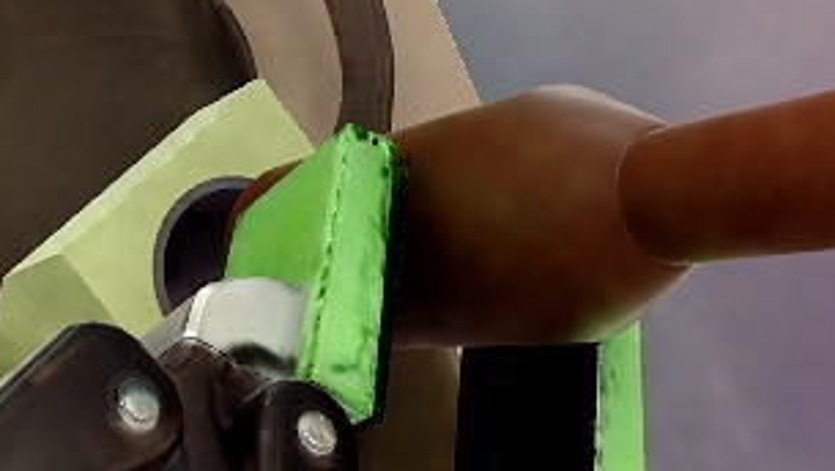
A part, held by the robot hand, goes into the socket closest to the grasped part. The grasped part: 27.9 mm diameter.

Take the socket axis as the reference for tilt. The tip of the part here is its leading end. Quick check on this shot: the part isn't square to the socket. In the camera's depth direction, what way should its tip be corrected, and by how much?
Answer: Toward the camera, 4°
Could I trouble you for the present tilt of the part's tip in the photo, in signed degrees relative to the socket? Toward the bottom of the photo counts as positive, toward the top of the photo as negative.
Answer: -4°
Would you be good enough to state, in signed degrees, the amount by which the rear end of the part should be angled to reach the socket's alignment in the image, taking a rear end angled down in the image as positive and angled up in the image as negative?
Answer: -4°
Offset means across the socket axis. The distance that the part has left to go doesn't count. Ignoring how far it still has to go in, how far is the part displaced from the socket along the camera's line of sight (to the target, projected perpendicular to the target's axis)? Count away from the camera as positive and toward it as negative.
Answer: -10.6 mm
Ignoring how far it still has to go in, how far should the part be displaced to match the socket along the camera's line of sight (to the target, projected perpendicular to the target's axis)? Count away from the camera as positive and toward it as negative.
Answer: +10.6 mm
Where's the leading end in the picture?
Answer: (308, 256)
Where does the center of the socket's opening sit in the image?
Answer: (243, 275)
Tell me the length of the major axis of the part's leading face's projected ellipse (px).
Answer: 191 px
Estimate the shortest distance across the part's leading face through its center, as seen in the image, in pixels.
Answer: 165 px
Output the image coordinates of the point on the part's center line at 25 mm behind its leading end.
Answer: (403, 240)
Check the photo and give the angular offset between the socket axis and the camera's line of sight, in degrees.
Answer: 31°
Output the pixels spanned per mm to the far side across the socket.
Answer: 4.9
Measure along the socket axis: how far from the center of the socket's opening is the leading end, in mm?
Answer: 36.8 mm
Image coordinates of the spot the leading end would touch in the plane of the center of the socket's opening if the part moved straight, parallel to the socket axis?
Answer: (192, 291)
